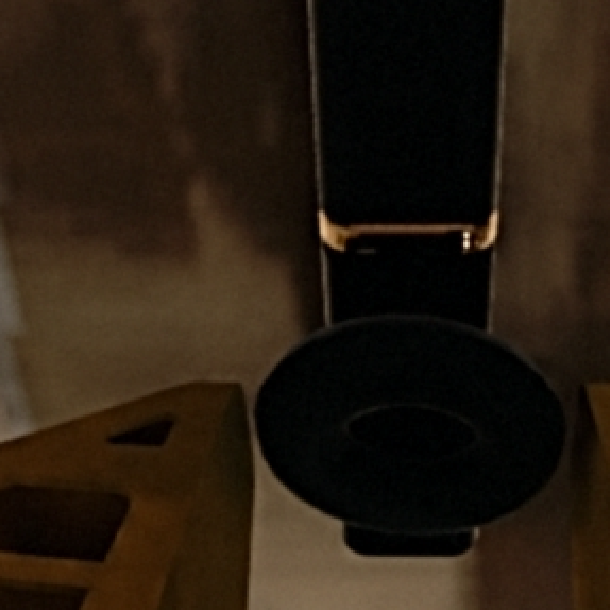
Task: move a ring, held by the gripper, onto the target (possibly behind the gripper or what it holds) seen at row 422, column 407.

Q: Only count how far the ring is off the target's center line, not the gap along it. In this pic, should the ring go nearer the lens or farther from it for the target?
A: Farther
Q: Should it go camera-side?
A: No.
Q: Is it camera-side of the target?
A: Yes.
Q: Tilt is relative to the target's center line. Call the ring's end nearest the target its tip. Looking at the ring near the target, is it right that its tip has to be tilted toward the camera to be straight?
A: No
